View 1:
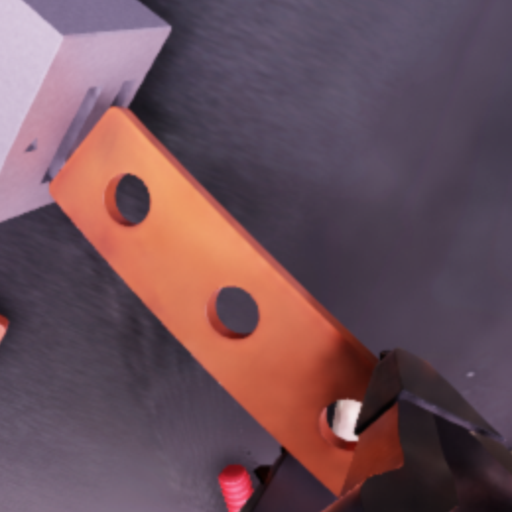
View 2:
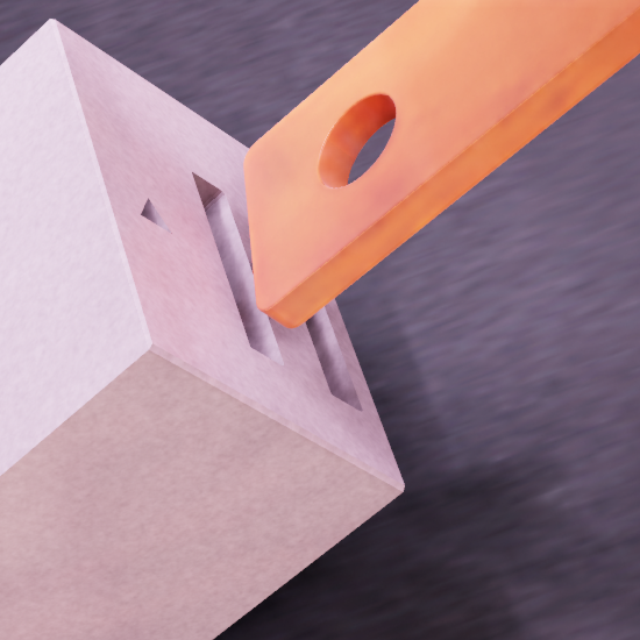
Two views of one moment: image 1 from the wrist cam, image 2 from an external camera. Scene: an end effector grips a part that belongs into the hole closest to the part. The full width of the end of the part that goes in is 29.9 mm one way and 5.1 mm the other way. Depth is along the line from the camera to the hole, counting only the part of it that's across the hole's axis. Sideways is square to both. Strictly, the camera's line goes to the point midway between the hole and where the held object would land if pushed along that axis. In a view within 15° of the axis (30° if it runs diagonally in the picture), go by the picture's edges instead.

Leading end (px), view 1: x=83, y=146
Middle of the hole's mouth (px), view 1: x=70, y=136
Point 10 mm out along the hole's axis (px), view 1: x=98, y=161
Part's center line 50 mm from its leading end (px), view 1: x=222, y=297
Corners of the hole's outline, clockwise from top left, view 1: x=89, y=87, x=104, y=85, x=54, y=179, x=39, y=184
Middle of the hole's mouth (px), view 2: x=237, y=266
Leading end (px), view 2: x=263, y=243
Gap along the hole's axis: 4.4 mm
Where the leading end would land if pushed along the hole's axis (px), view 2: x=237, y=266
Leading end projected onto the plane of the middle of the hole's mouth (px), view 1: x=71, y=135
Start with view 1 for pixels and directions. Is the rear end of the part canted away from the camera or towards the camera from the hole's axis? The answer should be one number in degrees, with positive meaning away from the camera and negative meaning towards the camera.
-0.3
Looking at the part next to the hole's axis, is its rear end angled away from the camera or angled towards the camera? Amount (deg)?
Towards, 0.3°
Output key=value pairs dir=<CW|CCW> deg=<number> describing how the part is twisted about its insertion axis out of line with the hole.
dir=CW deg=9.0
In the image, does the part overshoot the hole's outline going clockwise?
Yes.
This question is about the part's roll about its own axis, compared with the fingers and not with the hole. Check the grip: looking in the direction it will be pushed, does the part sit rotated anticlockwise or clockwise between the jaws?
It sits rotated clockwise between the jaws.
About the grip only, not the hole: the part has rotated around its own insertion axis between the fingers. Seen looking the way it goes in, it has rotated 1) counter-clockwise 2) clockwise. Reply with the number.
2
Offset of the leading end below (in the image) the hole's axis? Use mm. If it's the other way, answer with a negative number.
-0.2
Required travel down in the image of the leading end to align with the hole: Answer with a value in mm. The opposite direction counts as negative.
+0.2
